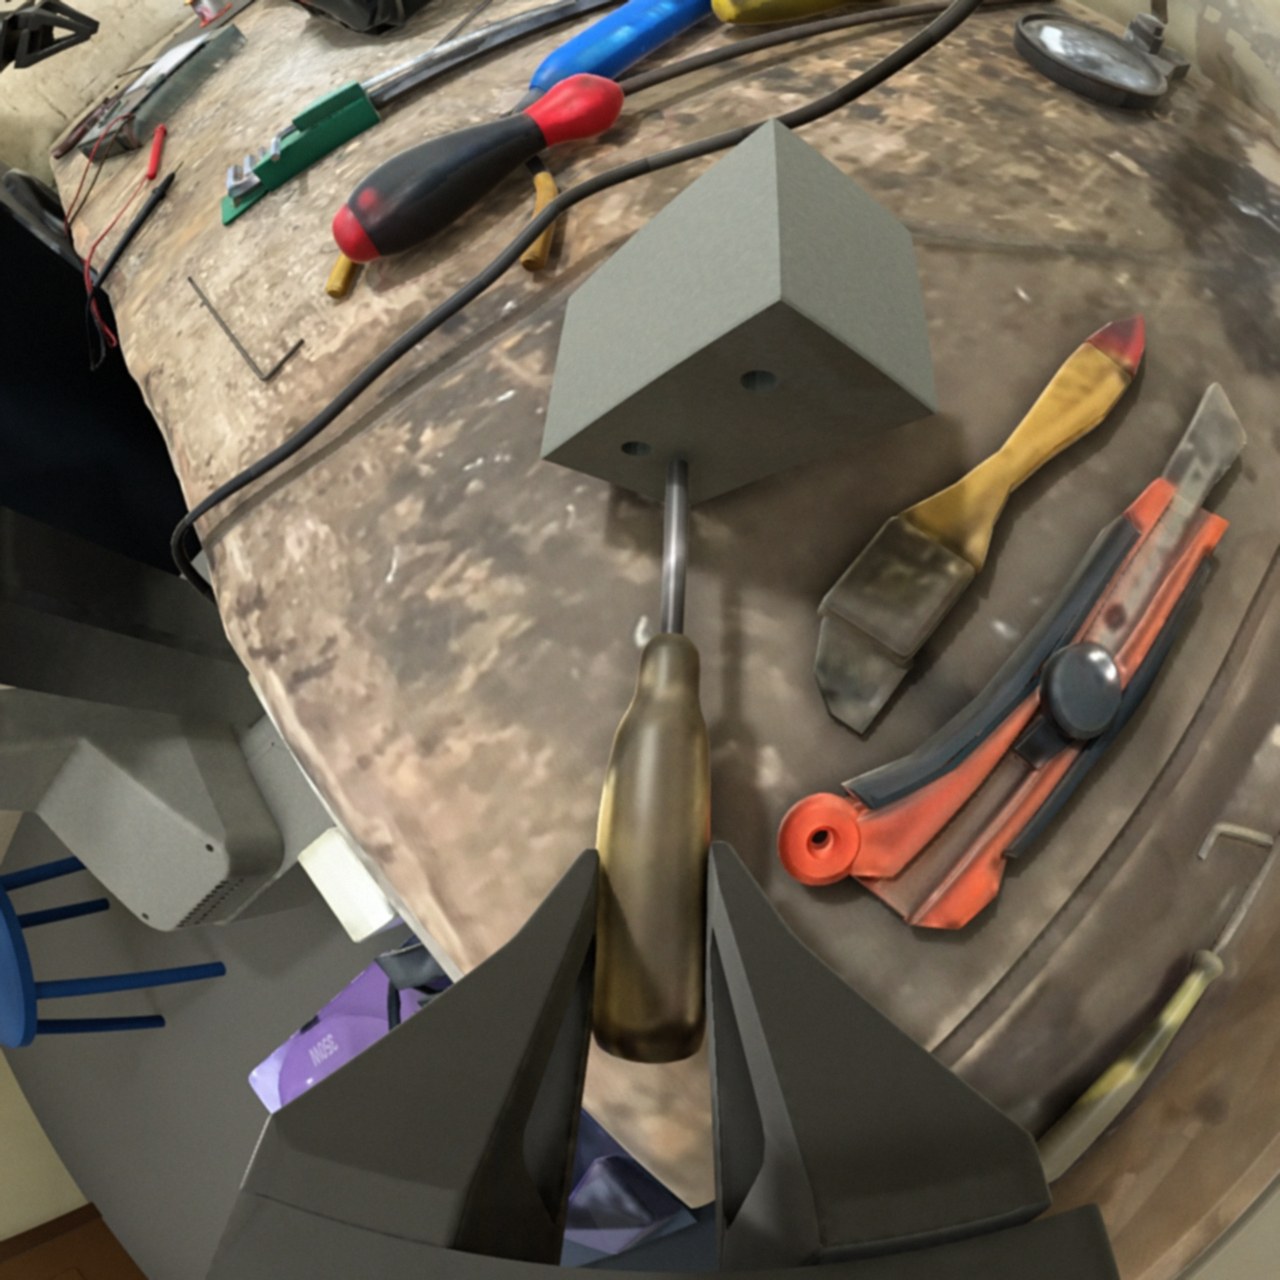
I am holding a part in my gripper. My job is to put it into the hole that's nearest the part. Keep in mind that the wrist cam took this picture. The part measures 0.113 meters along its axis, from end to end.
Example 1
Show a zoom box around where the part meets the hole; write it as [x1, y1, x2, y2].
[540, 400, 760, 620]
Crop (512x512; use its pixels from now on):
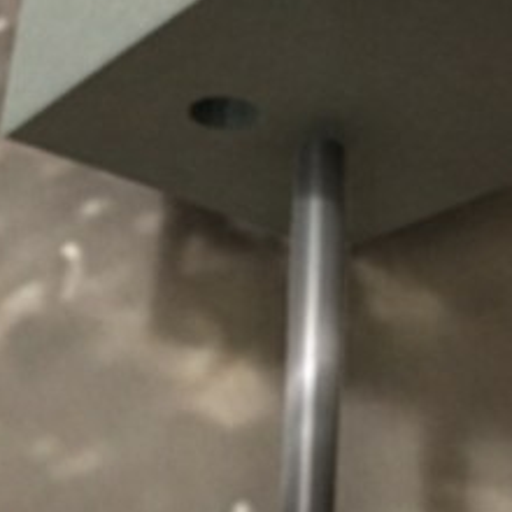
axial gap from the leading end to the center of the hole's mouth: 1 mm
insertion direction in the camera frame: [0.09, -0.98, 0.18]
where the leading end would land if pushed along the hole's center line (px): (322, 135)
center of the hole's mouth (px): (224, 113)
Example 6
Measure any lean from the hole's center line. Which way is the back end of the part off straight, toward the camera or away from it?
Toward the camera, by 6°.
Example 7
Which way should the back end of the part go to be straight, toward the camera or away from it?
Away from the camera, by 6°.
